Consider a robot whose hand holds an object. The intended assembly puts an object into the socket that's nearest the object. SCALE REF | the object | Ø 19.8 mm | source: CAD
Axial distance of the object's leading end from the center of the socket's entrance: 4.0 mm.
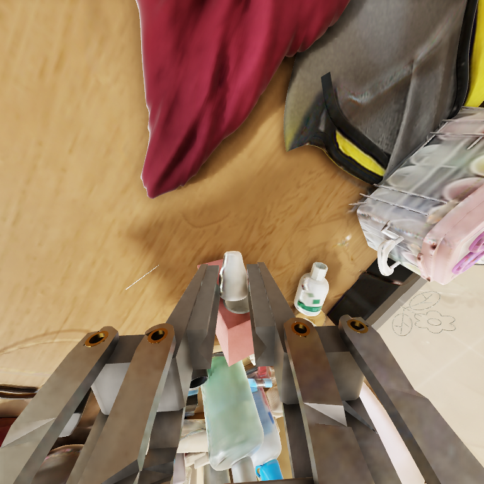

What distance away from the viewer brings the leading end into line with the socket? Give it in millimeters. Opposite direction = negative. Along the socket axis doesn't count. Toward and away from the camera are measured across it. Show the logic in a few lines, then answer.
Leading end at (233, 295), socket at (240, 299)
Gap along the axis ≈ 4.0 mm
Pushed straight in, it lands at (233, 300)
Its miss has a component of 0.2 px toward the viewer
Scale that way ≈ 1.11 px/mm
Offset = 0.2 / 1.11 = 0.2 mm
Final answer: +0.2
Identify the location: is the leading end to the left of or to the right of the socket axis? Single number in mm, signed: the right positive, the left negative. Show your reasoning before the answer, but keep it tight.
Leading end at (233, 295), socket at (240, 299)
Gap along the axis ≈ 4.0 mm
Pushed straight in, it lands at (233, 300)
Its miss has a component of 6.3 px to the left
Scale that way ≈ 1.45 px/mm
Offset = 6.3 / 1.45 = 4.3 mm
Final answer: -4.3
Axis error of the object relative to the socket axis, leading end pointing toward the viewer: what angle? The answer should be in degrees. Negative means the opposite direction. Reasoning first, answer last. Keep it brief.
If it were straight, the object would be seen about 44° from end-on
It's seen about 67° from end-on
Its tail end leans 67 - 44 = 23° away from the viewer, so its leading end points toward the viewer
Final answer: +23
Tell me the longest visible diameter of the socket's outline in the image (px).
30 px
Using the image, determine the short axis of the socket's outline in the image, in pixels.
23 px
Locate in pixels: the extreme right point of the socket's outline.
(255, 299)
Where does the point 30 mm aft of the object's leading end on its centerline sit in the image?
(233, 252)
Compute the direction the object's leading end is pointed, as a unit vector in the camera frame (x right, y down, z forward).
[0.00, 0.99, 0.10]
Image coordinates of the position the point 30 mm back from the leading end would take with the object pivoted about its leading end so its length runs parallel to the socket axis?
(233, 258)
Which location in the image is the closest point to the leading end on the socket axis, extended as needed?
(240, 295)
